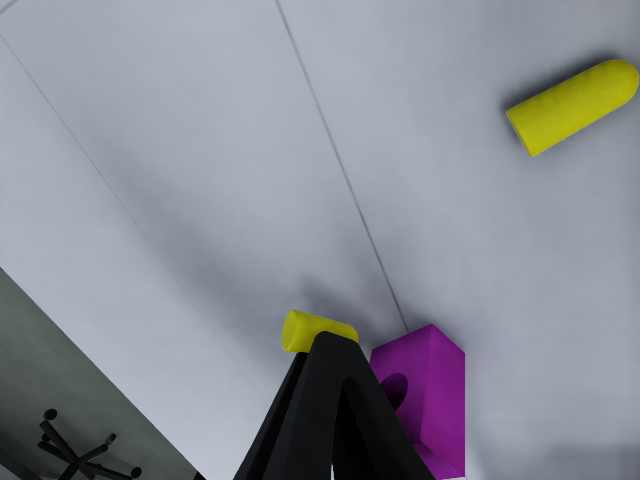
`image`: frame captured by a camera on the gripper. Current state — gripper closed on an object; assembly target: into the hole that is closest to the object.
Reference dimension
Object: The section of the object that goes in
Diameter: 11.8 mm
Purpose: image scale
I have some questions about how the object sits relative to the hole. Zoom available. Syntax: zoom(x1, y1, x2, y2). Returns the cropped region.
zoom(300, 230, 490, 420)
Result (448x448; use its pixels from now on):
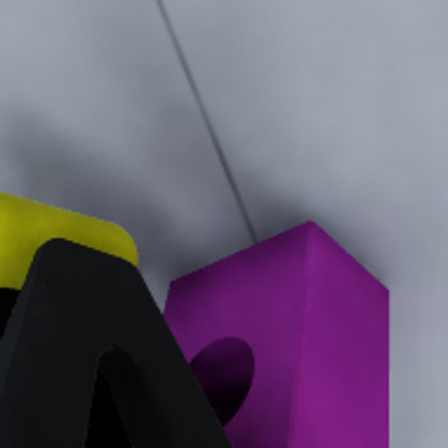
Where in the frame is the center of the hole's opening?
(211, 386)
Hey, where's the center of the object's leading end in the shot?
(132, 264)
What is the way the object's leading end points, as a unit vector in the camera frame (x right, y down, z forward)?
[0.90, 0.25, 0.36]
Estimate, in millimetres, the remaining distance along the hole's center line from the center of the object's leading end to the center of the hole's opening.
21.2 mm
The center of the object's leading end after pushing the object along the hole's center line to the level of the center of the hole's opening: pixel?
(233, 349)
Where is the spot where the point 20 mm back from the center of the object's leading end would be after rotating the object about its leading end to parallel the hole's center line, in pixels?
(30, 178)
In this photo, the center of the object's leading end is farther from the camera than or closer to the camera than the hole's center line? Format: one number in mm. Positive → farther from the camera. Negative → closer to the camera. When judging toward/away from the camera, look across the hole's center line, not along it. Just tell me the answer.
+1.0
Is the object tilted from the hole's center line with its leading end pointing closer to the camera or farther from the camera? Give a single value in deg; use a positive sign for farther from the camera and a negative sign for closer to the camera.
+6
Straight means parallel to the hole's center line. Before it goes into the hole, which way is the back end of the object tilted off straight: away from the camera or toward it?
The back end is tilted 6° toward the camera.
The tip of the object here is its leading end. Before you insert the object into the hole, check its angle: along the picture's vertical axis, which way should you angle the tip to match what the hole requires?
Down
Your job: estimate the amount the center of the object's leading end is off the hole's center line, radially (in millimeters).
6.2 mm
